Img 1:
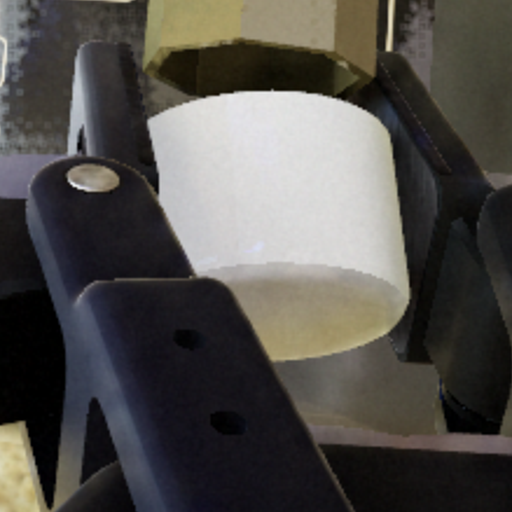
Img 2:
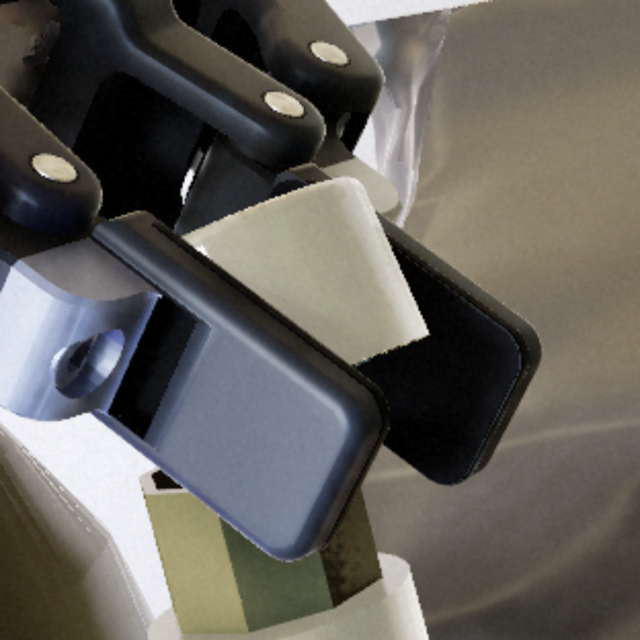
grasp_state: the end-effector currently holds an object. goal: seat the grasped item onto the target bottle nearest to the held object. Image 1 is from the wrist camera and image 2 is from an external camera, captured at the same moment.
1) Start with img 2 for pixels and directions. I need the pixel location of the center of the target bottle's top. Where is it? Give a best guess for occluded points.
(241, 457)

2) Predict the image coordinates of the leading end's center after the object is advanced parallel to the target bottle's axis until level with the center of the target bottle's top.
(317, 446)

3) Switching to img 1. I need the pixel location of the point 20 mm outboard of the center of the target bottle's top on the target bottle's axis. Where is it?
(244, 253)

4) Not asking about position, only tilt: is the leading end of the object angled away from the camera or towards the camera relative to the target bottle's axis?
Away

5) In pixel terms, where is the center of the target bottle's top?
(255, 74)

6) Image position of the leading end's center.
(252, 156)

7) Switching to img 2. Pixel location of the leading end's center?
(302, 386)

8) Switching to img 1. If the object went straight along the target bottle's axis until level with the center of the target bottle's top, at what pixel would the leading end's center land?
(256, 98)

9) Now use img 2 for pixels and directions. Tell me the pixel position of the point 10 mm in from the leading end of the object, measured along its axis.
(268, 305)

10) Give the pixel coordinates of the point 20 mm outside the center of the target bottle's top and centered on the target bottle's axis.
(198, 290)

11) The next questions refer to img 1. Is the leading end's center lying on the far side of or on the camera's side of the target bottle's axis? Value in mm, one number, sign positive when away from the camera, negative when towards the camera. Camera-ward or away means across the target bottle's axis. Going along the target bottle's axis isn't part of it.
9.4

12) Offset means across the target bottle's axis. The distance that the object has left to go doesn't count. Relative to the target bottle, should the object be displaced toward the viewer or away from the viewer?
Toward the viewer

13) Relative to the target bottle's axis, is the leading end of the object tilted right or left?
Left

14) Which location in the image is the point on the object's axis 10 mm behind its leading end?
(259, 236)

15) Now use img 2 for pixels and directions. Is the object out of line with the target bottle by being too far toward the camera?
Yes

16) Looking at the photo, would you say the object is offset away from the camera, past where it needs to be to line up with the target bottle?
No

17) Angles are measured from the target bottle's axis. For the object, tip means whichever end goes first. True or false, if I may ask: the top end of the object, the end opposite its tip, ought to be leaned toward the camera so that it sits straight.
True

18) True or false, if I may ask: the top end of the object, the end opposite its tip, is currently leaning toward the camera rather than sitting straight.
False
